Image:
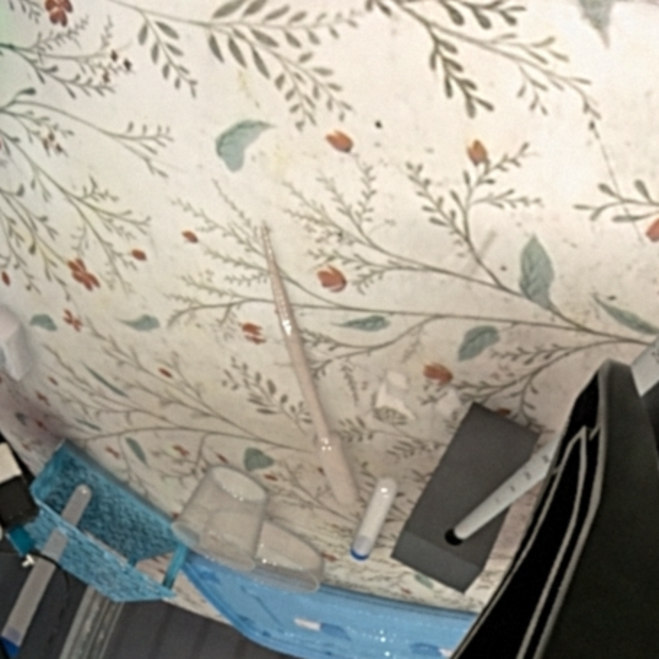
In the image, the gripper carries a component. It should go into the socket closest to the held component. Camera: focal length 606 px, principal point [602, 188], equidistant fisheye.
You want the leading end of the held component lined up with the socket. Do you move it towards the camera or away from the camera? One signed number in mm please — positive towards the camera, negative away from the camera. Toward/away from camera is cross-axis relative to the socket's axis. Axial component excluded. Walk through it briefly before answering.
Leading end at [460, 532], socket at [454, 537]
Gap along the axis ≈ 0.2 mm
Pushed straight in, it lands at [460, 532]
Its miss has a component of 7.6 px away from the camera
Scale that way ≈ 2.43 px/mm
Offset = 7.6 / 2.43 = 3.1 mm
Answer: 3.1
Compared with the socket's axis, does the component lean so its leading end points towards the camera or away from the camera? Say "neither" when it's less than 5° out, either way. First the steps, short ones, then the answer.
If it were straight, the component would be seen about 27° from end-on
It's seen about 17° from end-on
Its rear end leans 27 - 17 = 10° towards the camera, so its leading end points away from the camera
Answer: away
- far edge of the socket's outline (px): [458, 530]
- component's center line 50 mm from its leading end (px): [500, 499]
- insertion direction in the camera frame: [-0.41, 0.79, 0.46]
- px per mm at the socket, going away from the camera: 2.4
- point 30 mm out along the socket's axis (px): [476, 501]
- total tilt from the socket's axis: 12°
